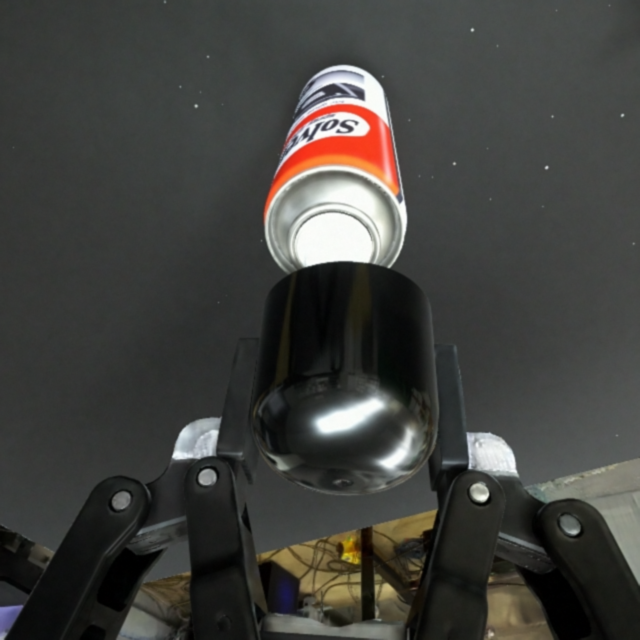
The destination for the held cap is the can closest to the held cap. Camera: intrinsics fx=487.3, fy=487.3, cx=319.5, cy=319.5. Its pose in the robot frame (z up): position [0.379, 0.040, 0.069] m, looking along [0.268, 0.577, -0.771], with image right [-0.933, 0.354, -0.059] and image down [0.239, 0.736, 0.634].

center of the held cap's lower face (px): (346, 318)
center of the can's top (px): (331, 270)
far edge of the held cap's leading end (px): (342, 362)
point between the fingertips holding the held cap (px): (344, 349)
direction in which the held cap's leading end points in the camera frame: [0.05, -0.80, 0.60]
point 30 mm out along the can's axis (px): (327, 331)
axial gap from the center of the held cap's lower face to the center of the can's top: 11.1 mm
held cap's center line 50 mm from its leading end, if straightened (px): (342, 450)

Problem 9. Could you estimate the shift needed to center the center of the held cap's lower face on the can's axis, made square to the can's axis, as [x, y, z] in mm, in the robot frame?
[1.2, -11.8, 0.0]

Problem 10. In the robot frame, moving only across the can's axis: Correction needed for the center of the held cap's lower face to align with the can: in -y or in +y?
-y

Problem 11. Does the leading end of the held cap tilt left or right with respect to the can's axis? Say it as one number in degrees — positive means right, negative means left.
-0.8

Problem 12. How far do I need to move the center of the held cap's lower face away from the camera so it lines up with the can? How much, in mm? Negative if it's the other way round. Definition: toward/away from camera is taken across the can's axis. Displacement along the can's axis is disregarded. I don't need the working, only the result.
-10.6

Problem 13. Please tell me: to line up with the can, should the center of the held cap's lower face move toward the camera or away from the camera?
toward

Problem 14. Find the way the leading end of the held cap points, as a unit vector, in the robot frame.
[-0.07, -0.23, -0.97]

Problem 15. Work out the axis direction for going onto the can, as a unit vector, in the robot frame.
[0.00, 0.00, -1.00]

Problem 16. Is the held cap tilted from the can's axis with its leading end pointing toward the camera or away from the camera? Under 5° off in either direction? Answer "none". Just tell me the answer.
toward

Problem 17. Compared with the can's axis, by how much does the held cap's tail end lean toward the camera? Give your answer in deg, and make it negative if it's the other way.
-13.7
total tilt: 13.7°
